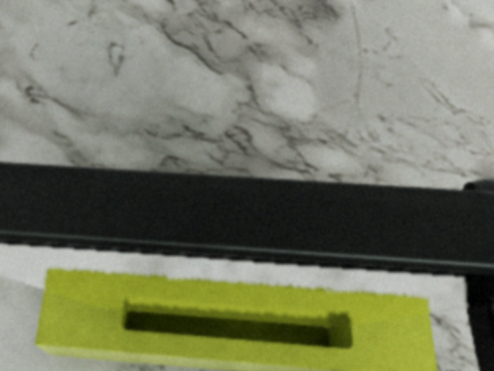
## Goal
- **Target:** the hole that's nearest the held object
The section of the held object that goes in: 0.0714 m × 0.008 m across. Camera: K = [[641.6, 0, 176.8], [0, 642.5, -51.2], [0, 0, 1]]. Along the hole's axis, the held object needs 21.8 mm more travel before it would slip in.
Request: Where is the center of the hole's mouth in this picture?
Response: (237, 322)

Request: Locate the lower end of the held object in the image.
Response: (219, 302)

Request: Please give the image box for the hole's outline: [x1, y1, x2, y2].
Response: [121, 296, 353, 349]

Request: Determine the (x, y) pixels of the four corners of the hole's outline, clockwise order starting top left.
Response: (124, 296), (350, 315), (353, 349), (121, 329)

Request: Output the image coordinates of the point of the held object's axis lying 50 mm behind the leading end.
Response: (220, 288)

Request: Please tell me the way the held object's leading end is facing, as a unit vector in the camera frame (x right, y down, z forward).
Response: [0.05, 0.53, 0.85]

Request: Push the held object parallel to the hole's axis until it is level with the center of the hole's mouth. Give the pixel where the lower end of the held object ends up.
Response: (212, 312)

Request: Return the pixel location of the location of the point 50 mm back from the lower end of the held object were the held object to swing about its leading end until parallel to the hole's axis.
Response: (239, 270)

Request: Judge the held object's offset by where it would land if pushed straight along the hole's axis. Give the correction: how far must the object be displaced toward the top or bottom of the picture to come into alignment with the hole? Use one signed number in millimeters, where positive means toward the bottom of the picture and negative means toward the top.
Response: +2.6 mm

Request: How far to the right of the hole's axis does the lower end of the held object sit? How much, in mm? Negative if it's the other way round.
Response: -7.7

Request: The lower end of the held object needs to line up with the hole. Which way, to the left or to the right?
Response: Right

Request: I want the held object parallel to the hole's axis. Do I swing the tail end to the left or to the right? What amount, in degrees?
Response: Right, 5 degrees

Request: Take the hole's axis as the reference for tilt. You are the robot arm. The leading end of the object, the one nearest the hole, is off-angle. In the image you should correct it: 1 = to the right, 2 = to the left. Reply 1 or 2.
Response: 2

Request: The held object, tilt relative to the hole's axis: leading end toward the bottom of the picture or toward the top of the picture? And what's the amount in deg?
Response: Up, 4 degrees

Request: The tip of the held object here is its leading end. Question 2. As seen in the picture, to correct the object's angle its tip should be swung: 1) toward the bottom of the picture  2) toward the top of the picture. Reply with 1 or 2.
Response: 1
